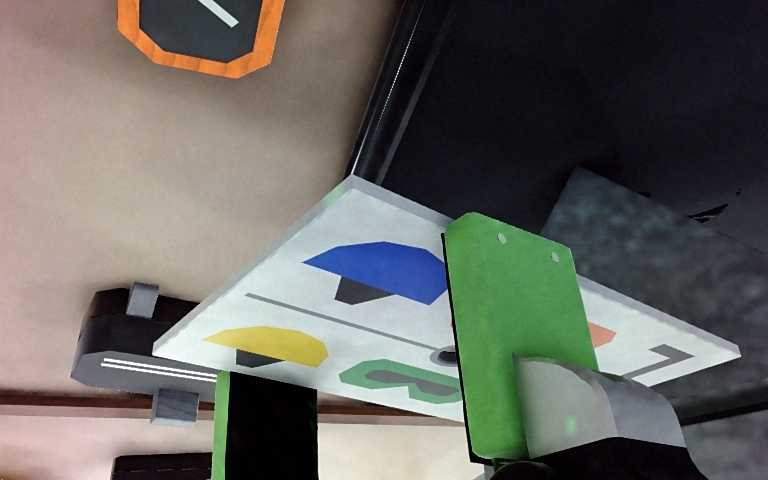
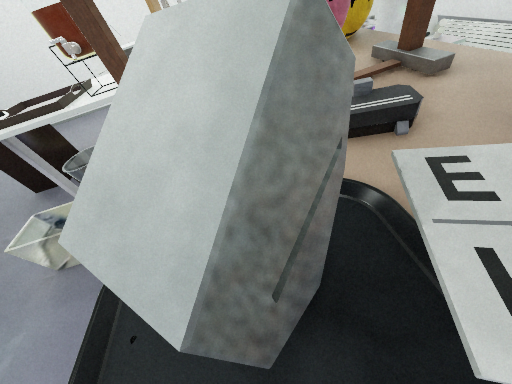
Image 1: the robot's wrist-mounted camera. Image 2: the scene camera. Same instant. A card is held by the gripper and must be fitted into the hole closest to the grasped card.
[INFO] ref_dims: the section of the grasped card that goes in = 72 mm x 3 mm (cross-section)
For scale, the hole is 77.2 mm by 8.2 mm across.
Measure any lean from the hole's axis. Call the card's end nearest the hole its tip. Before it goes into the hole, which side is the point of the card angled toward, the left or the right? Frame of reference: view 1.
It's angled toward the right.

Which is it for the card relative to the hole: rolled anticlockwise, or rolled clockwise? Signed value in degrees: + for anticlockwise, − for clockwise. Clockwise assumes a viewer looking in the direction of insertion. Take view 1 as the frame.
-1

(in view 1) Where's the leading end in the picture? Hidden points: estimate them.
[607, 394]

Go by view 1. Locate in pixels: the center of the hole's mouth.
[643, 419]

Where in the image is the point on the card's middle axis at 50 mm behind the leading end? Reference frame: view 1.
[474, 354]

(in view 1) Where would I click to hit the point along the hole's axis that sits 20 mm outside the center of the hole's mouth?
[623, 404]

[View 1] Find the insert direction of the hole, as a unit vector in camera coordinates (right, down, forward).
[0.56, 0.41, 0.72]

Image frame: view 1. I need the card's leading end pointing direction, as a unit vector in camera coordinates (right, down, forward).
[0.79, 0.31, 0.54]

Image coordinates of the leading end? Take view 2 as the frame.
[418, 223]

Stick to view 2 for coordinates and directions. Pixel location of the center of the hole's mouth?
[316, 201]

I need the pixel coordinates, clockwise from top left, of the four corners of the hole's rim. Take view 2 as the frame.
[342, 134], [341, 149], [276, 304], [271, 296]

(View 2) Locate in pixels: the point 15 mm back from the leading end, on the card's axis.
[480, 225]

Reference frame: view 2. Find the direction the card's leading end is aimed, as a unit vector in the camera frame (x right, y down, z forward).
[-0.95, 0.00, 0.30]

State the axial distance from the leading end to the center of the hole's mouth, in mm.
31.7 mm

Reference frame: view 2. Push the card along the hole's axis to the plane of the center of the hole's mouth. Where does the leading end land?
[317, 199]

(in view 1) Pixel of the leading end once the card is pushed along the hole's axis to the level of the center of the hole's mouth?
[641, 419]

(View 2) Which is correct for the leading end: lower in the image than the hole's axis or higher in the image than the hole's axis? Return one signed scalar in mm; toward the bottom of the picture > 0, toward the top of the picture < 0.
-0.6

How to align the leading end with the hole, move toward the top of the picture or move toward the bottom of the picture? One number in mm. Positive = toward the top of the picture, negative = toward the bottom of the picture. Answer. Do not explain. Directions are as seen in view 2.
-0.6
